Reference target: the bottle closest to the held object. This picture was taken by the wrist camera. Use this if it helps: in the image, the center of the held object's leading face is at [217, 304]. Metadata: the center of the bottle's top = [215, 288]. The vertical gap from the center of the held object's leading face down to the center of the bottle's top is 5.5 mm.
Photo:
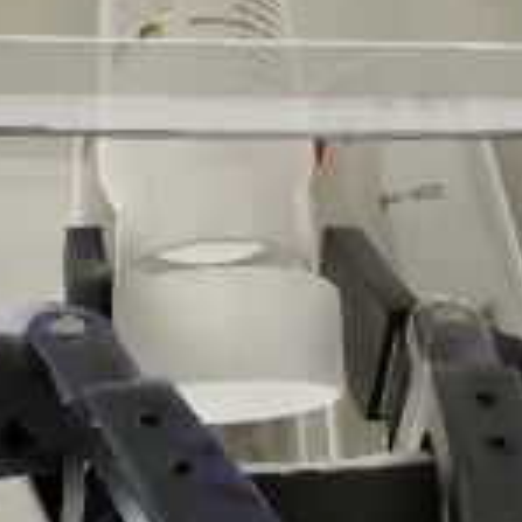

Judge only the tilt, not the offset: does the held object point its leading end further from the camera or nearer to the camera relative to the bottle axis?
Nearer
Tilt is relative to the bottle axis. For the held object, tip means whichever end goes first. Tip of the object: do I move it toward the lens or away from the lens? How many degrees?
Away from the lens, 10°
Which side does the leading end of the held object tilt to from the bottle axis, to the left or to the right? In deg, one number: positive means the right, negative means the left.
1
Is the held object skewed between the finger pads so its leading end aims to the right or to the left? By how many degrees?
1° right
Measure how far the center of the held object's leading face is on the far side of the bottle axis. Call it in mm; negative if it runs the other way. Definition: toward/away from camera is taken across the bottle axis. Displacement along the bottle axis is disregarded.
-4.4
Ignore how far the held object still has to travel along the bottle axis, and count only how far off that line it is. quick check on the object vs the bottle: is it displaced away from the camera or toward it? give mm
toward the camera, 4.4 mm
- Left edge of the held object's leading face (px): [95, 310]
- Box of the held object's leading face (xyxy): [94, 265, 338, 335]
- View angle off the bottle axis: 63°
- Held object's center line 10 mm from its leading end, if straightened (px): [219, 355]
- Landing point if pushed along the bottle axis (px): [215, 278]
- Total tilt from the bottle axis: 10°
